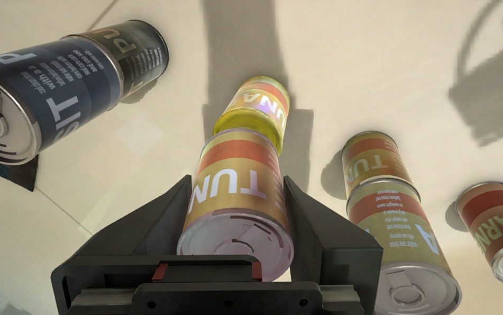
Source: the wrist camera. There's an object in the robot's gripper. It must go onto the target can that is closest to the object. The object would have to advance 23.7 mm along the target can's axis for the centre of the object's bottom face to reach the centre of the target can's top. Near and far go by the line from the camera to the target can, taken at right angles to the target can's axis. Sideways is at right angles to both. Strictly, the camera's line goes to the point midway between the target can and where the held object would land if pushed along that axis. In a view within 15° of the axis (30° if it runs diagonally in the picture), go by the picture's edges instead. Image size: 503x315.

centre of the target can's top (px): (246, 142)
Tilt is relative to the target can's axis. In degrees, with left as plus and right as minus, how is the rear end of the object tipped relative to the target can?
-11°
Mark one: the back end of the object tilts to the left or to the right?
right
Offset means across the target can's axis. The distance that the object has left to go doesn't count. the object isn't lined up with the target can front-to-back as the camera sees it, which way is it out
back, away from the camera
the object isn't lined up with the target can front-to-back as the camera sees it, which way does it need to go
forward, toward the camera
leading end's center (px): (239, 162)
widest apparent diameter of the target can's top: 72 px
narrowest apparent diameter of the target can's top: 61 px
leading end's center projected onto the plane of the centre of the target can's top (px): (246, 146)
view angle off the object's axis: 34°
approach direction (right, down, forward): [0.17, -0.54, 0.82]
